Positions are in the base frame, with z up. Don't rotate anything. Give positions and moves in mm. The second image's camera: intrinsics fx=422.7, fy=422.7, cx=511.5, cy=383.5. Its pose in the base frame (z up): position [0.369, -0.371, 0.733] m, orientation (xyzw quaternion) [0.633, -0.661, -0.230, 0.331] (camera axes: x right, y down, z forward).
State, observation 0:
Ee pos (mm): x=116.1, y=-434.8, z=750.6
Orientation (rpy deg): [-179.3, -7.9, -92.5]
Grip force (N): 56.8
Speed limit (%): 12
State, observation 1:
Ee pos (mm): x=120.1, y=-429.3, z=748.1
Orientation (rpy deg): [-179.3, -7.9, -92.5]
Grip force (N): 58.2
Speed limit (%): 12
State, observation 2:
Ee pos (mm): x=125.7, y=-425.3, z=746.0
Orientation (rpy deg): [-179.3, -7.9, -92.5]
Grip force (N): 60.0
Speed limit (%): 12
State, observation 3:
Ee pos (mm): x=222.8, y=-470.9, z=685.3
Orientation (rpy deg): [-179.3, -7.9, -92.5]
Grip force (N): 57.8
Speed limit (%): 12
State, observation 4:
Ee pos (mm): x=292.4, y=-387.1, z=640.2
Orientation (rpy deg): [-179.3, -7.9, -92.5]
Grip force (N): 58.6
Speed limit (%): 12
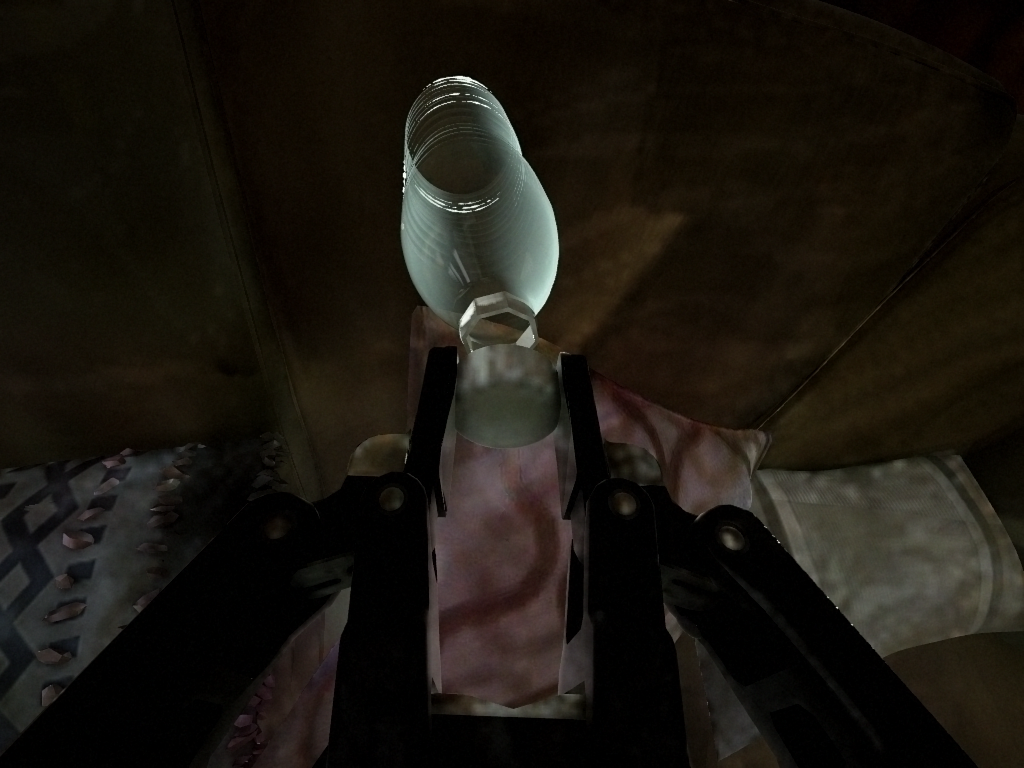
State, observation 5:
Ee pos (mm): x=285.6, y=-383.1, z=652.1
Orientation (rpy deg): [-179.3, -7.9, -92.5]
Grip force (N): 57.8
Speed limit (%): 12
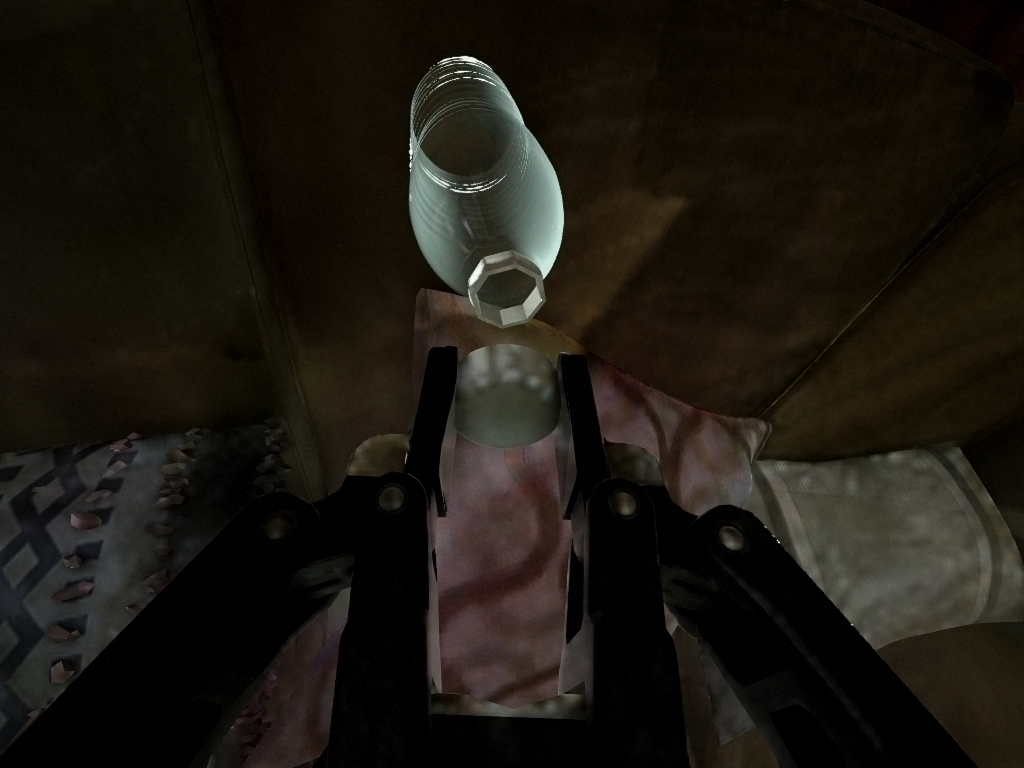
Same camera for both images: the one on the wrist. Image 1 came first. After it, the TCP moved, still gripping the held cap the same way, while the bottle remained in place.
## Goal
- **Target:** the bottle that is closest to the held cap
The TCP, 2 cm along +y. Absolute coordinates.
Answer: x=285.6, y=-363.1, z=652.1
